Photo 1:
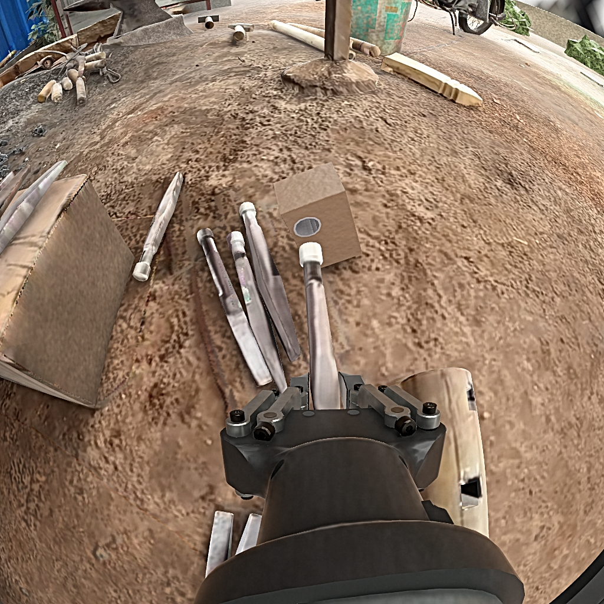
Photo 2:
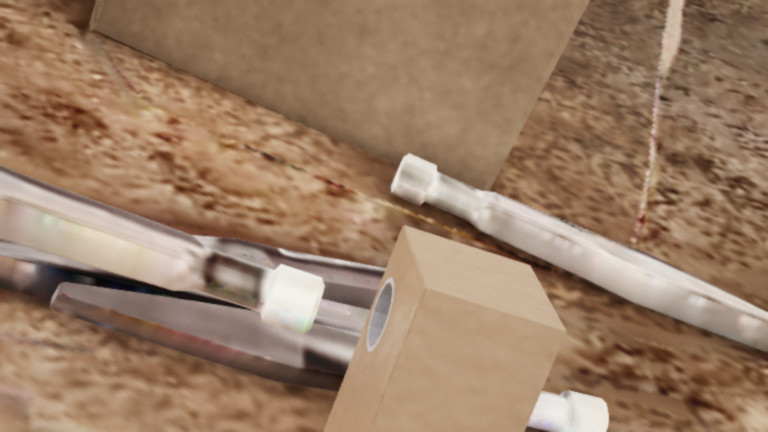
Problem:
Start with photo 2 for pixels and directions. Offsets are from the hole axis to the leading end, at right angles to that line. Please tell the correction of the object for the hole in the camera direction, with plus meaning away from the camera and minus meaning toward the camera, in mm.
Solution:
-5.2 mm

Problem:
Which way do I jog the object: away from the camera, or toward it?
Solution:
toward

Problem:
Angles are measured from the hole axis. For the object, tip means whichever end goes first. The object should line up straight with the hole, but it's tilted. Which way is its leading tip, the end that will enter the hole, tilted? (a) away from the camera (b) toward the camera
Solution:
b

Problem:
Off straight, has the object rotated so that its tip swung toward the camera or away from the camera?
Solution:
Toward the camera

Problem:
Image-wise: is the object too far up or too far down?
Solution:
Too far down

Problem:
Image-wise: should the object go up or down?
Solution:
Up

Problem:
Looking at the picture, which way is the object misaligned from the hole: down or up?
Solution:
Down
